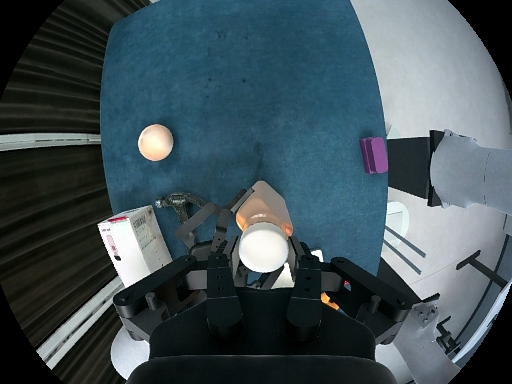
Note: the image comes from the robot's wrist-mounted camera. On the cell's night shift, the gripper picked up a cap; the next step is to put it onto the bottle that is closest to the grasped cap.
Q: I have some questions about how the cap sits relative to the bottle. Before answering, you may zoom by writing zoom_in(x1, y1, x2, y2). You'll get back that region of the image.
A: zoom_in(200, 210, 300, 310)
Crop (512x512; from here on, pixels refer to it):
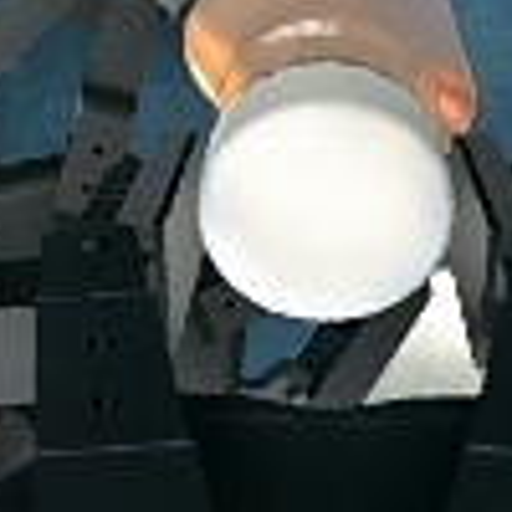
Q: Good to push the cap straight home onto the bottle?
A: Yes. It's lined up and straight, so push it straight on.
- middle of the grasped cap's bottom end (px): (326, 173)
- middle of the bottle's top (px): (326, 145)
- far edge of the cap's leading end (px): (320, 272)
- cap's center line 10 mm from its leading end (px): (326, 203)
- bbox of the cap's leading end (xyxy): [205, 61, 446, 271]
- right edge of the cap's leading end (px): (448, 177)
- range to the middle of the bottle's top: 17.2 cm
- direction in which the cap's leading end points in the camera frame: [0.04, -0.23, 0.97]
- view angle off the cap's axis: 29 deg
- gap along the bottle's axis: 10.5 mm
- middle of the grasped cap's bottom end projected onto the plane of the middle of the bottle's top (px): (328, 146)
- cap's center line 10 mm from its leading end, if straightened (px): (325, 202)
